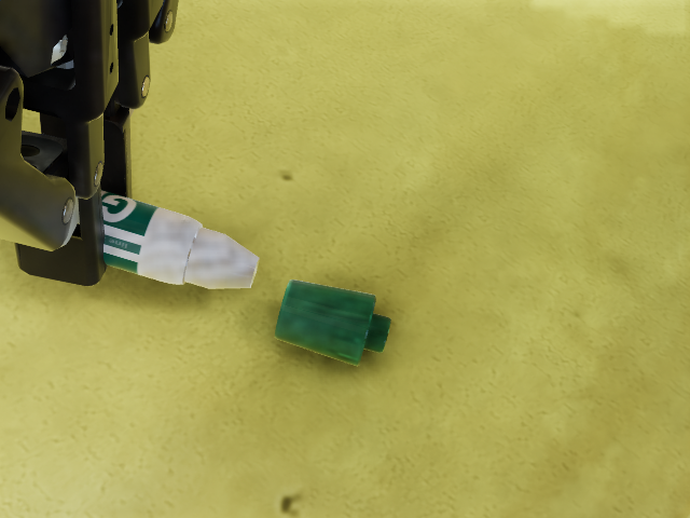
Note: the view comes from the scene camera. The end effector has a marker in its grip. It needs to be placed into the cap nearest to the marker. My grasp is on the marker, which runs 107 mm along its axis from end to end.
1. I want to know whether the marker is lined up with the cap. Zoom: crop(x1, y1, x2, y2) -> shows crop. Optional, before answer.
crop(120, 150, 380, 410)
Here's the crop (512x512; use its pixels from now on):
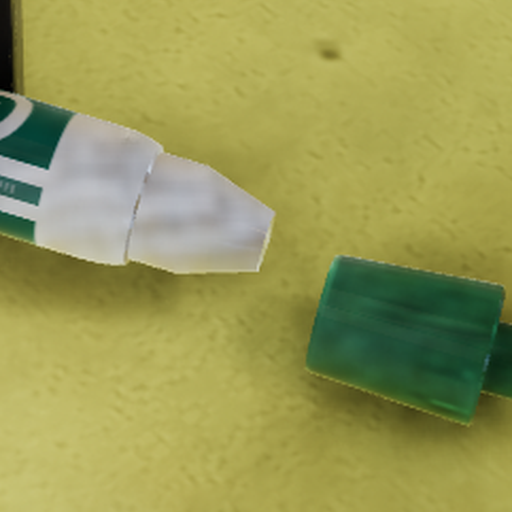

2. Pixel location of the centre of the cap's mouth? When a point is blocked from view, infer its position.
x=321, y=312

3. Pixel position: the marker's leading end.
x=266, y=242

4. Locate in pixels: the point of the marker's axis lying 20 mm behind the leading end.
x=117, y=197

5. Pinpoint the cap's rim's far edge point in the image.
x=325, y=312

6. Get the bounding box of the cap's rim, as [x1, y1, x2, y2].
[306, 258, 335, 365]

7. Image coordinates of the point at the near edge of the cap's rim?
x=316, y=311

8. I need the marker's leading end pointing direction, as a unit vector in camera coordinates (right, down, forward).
[0.96, 0.29, 0.01]

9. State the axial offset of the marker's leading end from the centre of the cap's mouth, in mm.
9 mm

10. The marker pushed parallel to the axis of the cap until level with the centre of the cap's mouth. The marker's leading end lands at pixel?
x=330, y=258

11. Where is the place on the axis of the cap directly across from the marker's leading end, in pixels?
x=258, y=295

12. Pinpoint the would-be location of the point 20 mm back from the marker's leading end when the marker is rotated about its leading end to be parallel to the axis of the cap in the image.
x=116, y=202

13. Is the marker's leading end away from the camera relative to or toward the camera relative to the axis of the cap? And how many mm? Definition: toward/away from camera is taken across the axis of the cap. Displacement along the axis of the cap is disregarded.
Can't tell exactly from this view: somewhere between 18 mm toward and 2 mm toward. I'd look again from closer, or from another side.

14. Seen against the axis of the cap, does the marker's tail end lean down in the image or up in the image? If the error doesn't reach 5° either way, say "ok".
ok

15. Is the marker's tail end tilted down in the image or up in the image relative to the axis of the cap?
Up

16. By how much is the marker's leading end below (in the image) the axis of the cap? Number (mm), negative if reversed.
-7

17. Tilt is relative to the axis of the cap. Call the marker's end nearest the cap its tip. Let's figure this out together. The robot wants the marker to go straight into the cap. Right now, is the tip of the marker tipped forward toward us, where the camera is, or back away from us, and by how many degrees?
Back away from us, 2 degrees.
